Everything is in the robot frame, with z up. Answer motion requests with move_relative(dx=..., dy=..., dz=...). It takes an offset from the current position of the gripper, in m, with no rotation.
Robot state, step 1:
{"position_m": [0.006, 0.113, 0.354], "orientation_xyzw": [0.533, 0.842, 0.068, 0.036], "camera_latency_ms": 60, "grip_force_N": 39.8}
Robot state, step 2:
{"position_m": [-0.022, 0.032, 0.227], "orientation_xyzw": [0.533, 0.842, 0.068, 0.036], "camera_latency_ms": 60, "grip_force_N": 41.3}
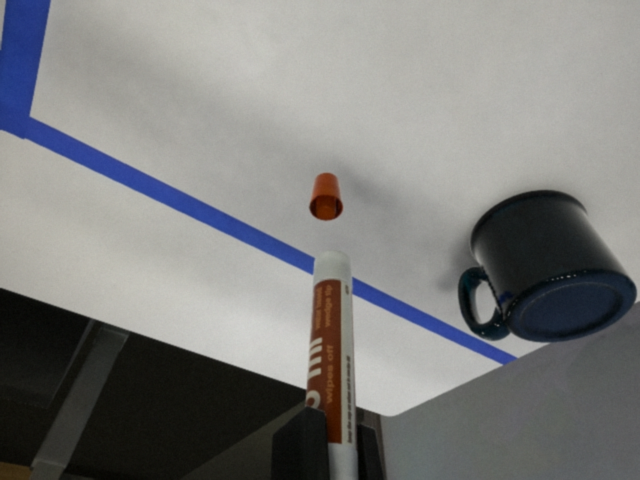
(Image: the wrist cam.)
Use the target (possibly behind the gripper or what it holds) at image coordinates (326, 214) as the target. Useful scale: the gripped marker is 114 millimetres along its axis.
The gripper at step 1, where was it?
[0.006, 0.113, 0.354]
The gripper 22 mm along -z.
move_relative(dx=0.000, dy=0.000, dz=-0.022)
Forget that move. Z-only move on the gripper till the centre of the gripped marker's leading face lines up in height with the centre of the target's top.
move_relative(dx=0.000, dy=0.000, dz=-0.033)
